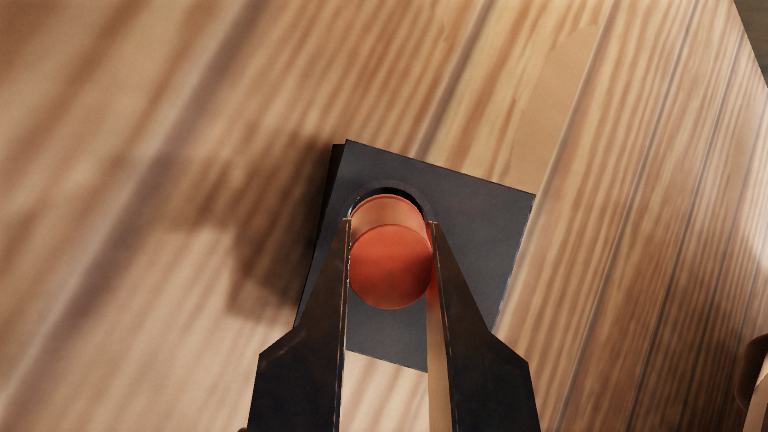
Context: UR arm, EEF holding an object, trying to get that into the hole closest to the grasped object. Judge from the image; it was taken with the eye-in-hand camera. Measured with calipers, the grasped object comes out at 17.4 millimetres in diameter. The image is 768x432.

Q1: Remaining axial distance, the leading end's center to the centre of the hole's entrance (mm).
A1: Unclear when looking along the axis: probably 5 to 19 mm. A side view would help.
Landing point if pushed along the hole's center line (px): (385, 228)
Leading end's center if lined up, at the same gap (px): (387, 232)
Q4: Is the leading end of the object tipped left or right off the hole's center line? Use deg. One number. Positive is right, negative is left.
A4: -2
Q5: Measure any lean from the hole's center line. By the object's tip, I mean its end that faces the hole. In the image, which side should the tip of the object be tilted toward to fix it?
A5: Right
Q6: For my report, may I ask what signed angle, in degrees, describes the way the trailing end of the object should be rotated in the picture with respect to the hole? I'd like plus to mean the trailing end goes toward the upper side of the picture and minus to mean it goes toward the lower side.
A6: +10°
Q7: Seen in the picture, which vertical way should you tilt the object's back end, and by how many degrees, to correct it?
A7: Up, 10°
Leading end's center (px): (385, 232)
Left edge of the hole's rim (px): (344, 228)
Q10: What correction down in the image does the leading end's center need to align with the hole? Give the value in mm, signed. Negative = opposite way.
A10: 0
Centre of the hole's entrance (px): (386, 228)
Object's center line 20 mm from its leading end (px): (389, 261)
